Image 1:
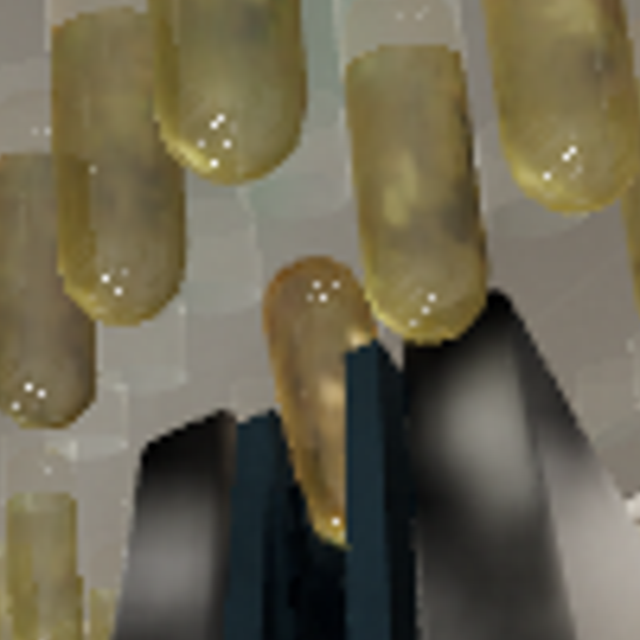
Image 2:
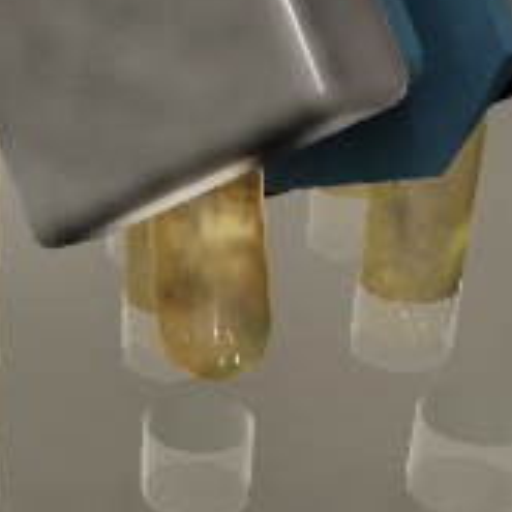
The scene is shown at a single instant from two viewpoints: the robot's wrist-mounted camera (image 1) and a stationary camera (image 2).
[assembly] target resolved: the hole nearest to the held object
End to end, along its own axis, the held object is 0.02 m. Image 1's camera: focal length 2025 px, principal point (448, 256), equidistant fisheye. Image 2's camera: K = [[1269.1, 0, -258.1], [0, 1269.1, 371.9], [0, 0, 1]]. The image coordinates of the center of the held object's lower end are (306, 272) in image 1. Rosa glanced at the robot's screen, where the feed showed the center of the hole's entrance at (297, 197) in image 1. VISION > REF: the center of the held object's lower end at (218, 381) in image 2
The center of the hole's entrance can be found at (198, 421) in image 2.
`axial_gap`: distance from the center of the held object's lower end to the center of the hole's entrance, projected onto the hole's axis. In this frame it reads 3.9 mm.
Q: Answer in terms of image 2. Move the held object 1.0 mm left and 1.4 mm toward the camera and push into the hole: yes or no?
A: No. That move goes the wrong way. Swing the held object's tail end 7 deg right and 22 deg toward the camera, pivoting on its leading end. Shift the held object 1.0 mm left and 1.4 mm away from the camera. Then guide it straight in.

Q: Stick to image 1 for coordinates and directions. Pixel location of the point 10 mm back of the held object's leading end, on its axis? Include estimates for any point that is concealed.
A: (336, 401)

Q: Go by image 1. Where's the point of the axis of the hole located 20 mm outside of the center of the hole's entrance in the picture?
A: (327, 536)

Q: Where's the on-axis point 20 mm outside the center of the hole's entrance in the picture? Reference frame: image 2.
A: (211, 111)

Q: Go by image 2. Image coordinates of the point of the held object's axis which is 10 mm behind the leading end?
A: (205, 208)

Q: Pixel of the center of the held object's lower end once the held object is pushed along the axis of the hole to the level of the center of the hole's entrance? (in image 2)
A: (215, 435)

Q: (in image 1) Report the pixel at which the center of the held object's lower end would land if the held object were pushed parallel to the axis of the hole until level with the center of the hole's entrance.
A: (300, 209)

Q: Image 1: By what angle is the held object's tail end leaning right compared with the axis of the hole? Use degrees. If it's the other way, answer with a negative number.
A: 6

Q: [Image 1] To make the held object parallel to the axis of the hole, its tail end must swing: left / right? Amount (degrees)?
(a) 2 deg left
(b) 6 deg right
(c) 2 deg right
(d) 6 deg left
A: d

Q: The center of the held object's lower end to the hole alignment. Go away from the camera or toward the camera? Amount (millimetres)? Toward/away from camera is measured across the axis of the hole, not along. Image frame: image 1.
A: Toward, 1.7 mm
